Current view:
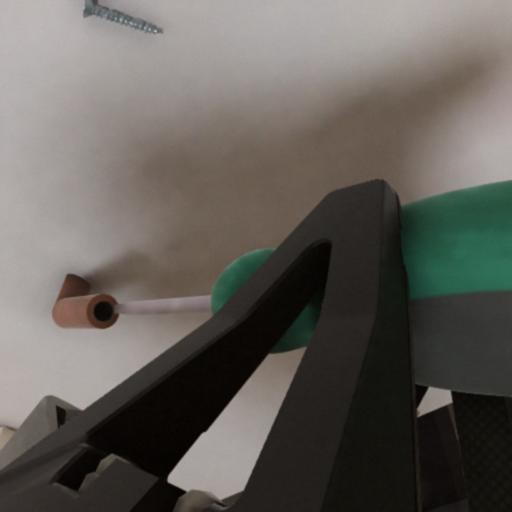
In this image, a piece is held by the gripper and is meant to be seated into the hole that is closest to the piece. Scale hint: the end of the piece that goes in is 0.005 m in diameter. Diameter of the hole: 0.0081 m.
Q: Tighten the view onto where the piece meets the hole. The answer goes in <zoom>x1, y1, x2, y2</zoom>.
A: <zoom>50, 260, 150, 360</zoom>
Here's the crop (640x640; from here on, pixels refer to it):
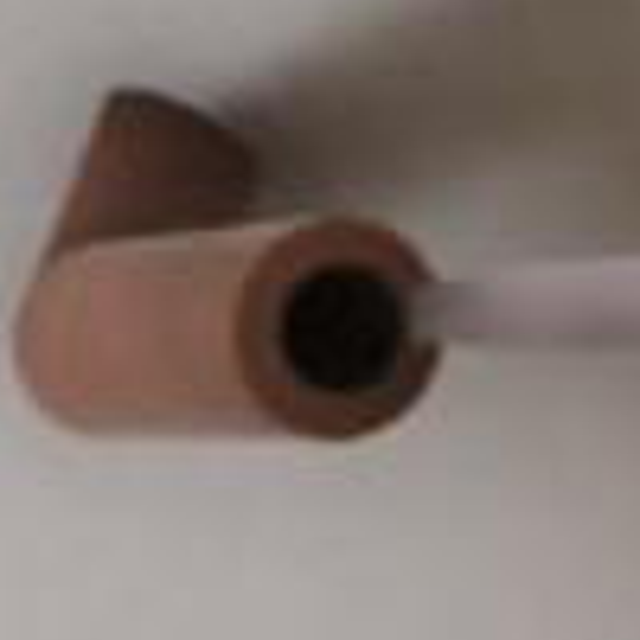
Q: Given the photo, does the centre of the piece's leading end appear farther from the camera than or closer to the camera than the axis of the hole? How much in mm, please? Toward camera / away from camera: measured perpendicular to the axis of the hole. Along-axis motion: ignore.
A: Closer, 1.9 mm
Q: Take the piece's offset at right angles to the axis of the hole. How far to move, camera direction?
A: 1.9 mm away from the camera.
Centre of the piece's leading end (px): (410, 316)
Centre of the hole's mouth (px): (342, 328)
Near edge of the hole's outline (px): (280, 332)
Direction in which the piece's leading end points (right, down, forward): [-0.64, 0.11, 0.76]
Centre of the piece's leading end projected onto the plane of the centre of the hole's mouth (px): (313, 322)
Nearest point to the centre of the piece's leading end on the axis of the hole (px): (440, 323)
